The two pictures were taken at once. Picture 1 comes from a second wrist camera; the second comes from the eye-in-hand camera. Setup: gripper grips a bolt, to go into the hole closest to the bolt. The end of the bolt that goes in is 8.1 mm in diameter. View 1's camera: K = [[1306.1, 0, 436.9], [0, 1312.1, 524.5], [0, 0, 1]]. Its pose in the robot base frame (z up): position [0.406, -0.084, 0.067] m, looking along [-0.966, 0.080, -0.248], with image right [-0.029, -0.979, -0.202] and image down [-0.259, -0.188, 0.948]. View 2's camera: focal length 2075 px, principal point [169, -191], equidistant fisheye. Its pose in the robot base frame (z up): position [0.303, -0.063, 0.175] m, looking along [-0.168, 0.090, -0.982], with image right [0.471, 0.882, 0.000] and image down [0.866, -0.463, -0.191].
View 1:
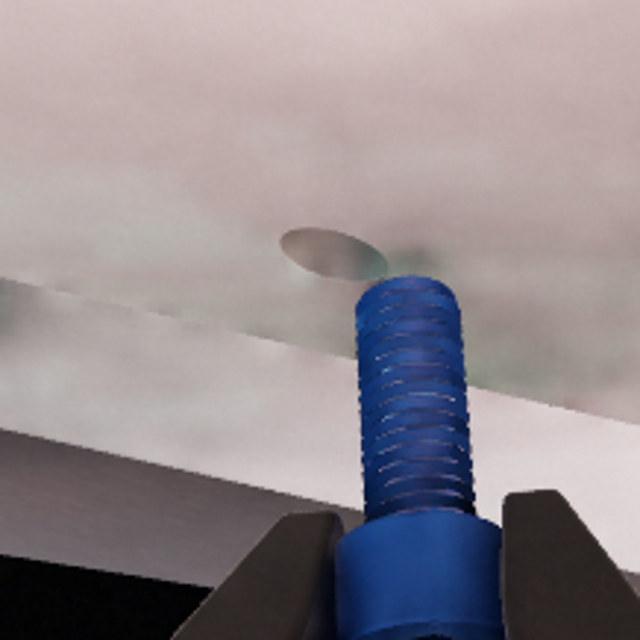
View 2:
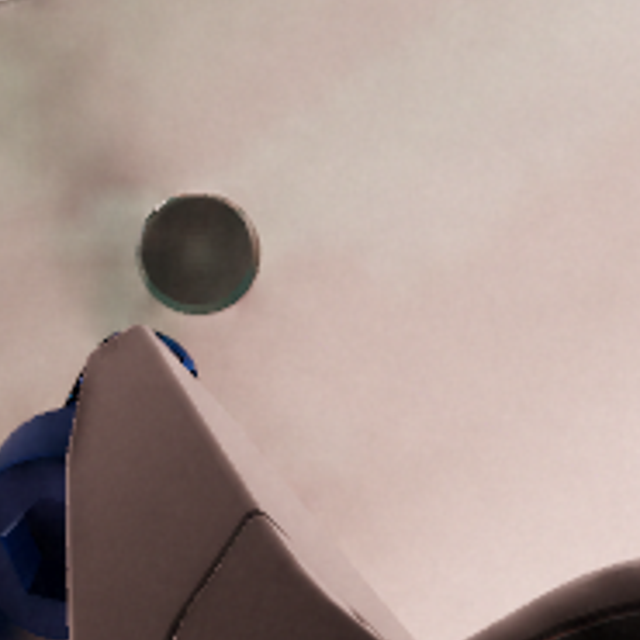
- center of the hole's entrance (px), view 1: [333, 257]
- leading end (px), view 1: [407, 307]
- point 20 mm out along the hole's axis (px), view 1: [277, 485]
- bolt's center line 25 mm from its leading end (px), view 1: [426, 610]
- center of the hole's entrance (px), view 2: [198, 253]
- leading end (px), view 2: [142, 379]
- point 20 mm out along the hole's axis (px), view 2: [202, 260]
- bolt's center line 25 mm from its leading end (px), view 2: [75, 528]
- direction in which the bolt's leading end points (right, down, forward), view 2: [0.15, -0.10, 0.98]
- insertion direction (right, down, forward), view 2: [0.00, 0.19, 0.98]
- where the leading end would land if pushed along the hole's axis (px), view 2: [143, 372]
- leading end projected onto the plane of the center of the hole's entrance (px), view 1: [423, 239]
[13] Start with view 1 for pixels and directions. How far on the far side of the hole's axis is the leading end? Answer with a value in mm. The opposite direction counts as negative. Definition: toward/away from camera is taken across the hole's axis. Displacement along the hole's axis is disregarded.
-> -7
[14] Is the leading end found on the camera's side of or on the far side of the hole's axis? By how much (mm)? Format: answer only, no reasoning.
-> camera's side, 7 mm
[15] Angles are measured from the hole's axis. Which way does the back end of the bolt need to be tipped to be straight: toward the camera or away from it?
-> The back end needs to be tipped away from the camera.
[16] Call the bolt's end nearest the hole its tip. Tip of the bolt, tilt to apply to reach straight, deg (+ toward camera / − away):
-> 14°
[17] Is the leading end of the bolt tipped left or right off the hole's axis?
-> left
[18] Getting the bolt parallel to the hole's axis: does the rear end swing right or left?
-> left
